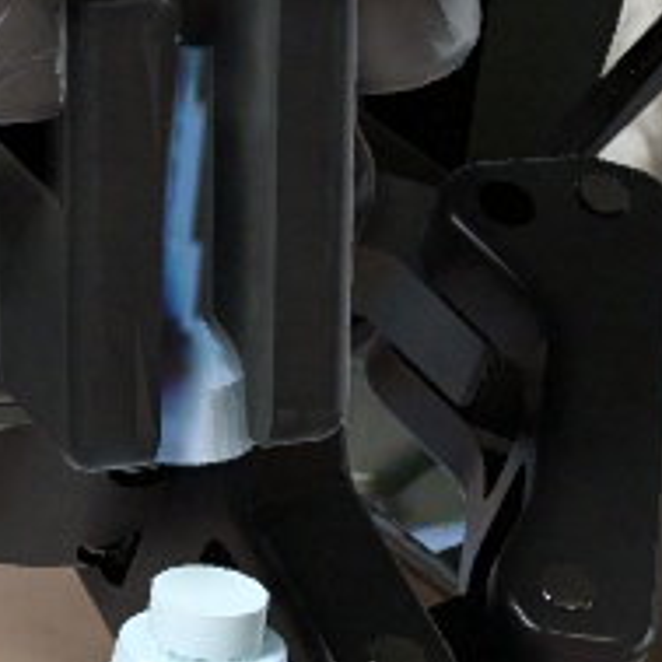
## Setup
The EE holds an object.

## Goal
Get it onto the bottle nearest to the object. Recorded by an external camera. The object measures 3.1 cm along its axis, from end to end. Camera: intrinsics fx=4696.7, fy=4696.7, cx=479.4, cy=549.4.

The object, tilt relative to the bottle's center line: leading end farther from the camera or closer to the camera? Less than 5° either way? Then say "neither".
neither
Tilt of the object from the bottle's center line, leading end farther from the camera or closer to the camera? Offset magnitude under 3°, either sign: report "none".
none
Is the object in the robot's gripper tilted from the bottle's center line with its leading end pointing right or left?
right
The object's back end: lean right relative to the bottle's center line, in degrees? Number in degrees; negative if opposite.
-3
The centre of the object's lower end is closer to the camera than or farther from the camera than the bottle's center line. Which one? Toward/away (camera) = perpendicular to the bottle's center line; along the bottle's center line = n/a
farther
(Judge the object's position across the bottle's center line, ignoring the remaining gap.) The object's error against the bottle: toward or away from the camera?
Away
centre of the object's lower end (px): (175, 432)
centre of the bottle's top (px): (210, 590)
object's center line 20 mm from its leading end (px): (189, 187)
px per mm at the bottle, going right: 13.0
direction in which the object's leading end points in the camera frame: [-0.08, 0.92, 0.38]
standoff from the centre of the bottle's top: 9.6 mm
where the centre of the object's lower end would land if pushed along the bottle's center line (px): (160, 544)
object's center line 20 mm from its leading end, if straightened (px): (205, 191)
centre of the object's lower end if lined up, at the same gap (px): (225, 478)
